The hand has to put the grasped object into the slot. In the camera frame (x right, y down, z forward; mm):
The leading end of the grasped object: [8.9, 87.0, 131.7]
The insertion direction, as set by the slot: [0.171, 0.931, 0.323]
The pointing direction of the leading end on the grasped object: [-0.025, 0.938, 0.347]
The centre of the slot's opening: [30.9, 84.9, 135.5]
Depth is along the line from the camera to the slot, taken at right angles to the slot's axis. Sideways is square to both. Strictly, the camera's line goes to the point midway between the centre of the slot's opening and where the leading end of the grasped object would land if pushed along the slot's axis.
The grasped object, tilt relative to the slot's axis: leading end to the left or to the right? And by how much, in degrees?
left, 11°
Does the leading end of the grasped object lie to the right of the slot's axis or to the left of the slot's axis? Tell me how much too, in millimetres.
left, 22 mm
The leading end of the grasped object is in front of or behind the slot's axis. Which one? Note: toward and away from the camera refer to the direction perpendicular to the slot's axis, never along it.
in front
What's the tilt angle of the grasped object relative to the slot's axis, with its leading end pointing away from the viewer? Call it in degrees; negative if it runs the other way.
1
